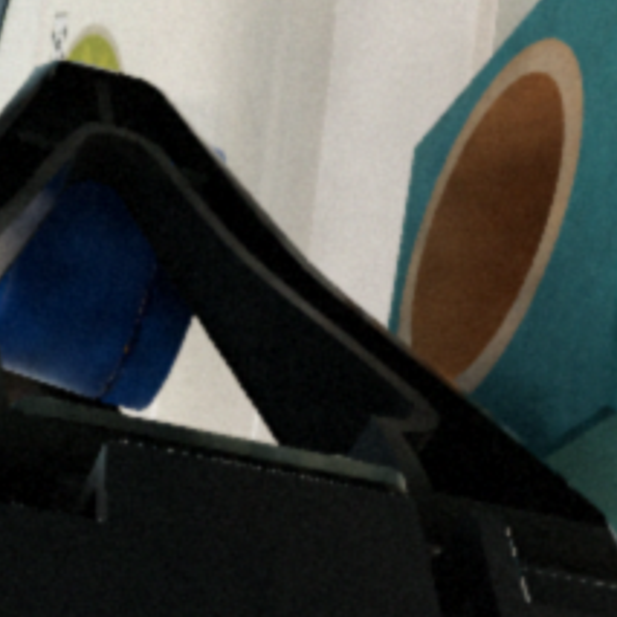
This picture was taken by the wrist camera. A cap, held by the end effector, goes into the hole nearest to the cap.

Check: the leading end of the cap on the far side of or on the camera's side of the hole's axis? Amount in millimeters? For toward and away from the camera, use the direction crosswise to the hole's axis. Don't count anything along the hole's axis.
20.6 mm to the far side
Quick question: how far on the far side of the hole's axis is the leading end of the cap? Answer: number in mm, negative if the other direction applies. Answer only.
20.6
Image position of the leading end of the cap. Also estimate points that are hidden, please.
(179, 280)
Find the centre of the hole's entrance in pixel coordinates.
(481, 228)
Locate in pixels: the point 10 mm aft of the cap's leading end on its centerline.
(93, 254)
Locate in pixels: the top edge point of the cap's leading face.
(221, 148)
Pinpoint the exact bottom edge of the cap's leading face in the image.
(137, 410)
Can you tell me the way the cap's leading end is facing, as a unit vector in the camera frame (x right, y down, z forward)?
[0.96, 0.29, 0.03]
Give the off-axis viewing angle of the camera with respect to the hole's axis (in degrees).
71
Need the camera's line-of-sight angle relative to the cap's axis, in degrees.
80
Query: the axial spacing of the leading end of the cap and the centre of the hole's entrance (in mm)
23.0
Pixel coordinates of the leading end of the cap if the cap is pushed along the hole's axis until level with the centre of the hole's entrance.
(376, 342)
